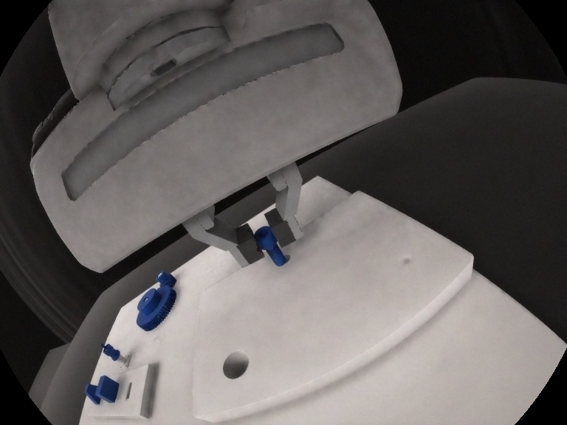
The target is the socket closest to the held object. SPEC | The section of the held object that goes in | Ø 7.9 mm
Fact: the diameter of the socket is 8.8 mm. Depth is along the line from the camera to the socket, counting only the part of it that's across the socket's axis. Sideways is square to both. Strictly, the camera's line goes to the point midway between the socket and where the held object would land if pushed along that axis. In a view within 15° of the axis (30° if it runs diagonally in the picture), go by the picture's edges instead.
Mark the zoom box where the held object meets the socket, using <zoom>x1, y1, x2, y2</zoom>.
<zoom>210, 200, 310, 300</zoom>
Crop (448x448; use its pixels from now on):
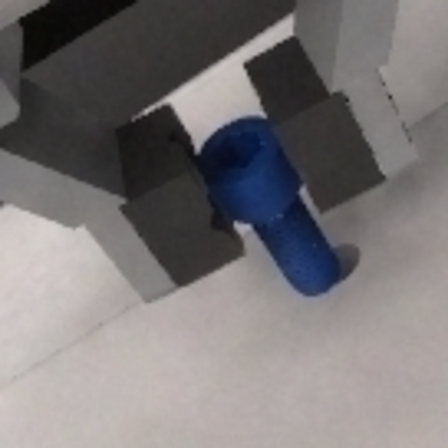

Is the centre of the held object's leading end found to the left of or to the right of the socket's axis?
Left

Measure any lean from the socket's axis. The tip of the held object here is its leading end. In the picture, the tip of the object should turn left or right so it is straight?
right

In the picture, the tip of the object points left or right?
left

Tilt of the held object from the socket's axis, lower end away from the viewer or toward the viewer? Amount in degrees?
13 deg away

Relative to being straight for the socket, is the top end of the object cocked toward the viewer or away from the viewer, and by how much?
Toward the viewer, 13°
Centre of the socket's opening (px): (333, 265)
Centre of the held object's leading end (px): (316, 274)
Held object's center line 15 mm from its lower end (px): (276, 211)
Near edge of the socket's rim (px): (344, 278)
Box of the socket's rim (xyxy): [308, 243, 358, 288]
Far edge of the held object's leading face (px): (304, 259)
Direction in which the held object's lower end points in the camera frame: [0.35, 0.72, 0.59]
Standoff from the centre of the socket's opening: 1.4 mm
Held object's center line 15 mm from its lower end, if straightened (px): (261, 204)
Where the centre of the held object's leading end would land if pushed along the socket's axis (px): (321, 280)
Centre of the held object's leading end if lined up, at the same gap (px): (328, 259)
